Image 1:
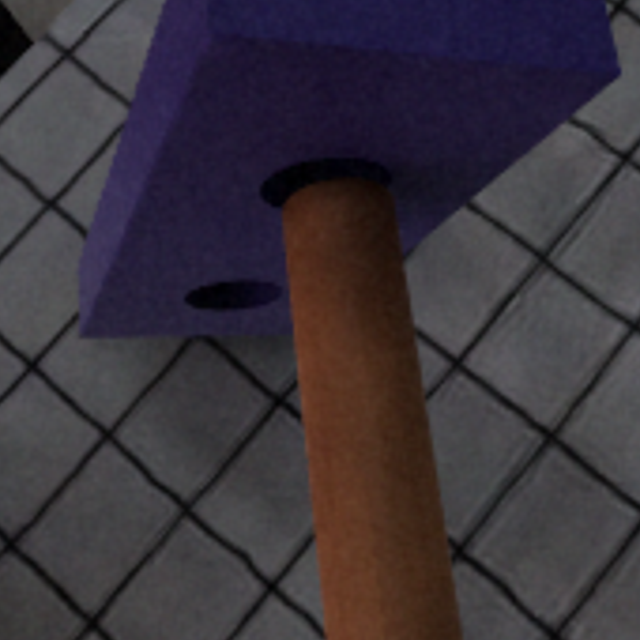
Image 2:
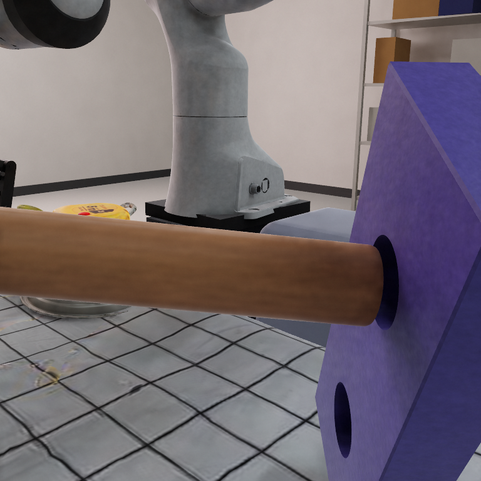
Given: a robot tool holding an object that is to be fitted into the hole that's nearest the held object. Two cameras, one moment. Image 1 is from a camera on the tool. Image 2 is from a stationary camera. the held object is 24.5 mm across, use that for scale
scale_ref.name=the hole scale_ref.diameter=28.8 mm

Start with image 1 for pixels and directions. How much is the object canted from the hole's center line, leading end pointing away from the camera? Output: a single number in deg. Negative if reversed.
6.3
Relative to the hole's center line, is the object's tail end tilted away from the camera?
no
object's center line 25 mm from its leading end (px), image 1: (351, 310)
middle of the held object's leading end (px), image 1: (337, 204)
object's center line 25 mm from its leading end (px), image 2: (288, 277)
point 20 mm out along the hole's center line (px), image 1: (336, 273)
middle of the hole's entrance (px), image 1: (325, 186)
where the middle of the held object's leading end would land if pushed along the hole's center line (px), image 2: (384, 285)
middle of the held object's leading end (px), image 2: (370, 285)
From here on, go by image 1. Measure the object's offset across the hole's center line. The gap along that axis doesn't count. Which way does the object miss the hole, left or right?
right
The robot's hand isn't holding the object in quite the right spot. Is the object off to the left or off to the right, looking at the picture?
It's off to the right.
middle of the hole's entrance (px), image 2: (382, 282)
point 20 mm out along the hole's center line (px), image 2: (317, 282)
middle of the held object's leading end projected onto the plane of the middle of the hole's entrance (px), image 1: (335, 186)
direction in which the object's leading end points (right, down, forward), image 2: [0.99, 0.10, 0.09]
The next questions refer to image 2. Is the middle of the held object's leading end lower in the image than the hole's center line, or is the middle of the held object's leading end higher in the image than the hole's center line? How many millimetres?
1.1 mm lower
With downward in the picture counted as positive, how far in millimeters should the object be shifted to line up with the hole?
-1.1 mm
